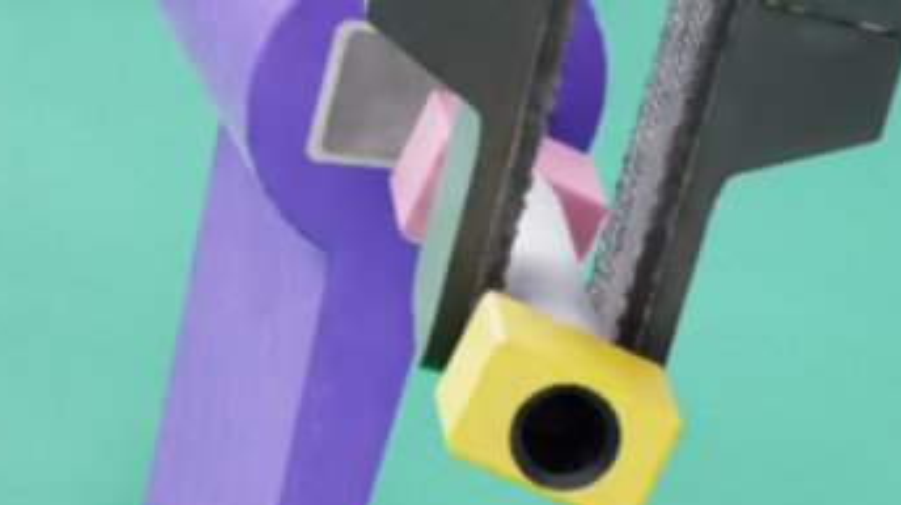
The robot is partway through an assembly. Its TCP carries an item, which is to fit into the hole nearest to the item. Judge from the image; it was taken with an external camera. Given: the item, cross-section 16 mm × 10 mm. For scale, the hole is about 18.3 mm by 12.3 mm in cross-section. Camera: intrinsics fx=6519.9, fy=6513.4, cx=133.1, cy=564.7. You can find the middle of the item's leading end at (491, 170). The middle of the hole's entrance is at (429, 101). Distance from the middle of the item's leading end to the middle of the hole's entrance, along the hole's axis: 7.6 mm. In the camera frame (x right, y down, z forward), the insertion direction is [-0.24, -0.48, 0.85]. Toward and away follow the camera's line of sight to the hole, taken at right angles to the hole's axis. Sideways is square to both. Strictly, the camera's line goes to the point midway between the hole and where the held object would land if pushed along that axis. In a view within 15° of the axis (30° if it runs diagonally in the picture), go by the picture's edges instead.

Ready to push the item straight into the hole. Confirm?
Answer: No. Tilt the item's tail end 5° to the right and 17° further from the camera, pivoting on its leading end. Roll it 14° anticlockwise, as seen from its tail end. Move the item 1.2 mm to the left and 5.1 mm nearer to the camera. Then slide it straight in.

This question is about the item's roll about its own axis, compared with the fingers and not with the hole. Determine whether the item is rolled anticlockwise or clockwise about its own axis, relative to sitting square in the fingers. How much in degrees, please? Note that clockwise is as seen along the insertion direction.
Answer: 12° clockwise

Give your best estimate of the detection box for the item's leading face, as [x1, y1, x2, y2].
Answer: [386, 84, 596, 256]

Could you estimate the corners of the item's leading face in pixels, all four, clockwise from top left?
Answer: (434, 84), (596, 157), (546, 256), (386, 183)

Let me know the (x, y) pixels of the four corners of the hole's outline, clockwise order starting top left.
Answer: (349, 28), (540, 49), (507, 172), (318, 152)

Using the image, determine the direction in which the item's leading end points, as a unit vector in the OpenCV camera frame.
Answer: [-0.02, -0.30, 0.95]

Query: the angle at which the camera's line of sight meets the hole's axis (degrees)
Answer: 30

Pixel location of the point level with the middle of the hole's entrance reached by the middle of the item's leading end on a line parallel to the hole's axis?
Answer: (467, 134)

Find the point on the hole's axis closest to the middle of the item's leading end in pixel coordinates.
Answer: (453, 137)

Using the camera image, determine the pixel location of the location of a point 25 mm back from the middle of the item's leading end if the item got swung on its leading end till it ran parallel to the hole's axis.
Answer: (573, 294)
